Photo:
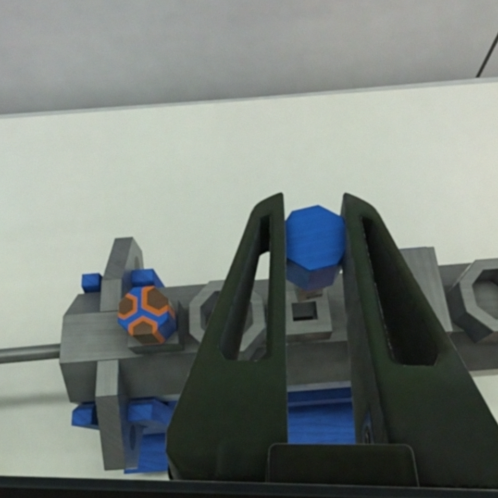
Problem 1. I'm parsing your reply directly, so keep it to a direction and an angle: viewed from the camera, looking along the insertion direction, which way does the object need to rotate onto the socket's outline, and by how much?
clockwise 9°

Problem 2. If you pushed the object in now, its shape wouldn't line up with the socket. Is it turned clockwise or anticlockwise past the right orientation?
It's turned anticlockwise past it.

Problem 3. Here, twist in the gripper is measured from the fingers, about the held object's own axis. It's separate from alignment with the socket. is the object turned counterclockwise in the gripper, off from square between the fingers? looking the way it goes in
yes

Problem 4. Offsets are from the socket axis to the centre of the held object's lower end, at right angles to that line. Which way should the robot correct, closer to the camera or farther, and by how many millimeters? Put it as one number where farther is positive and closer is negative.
-0.7 mm

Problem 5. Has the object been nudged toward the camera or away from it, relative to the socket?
Away from it
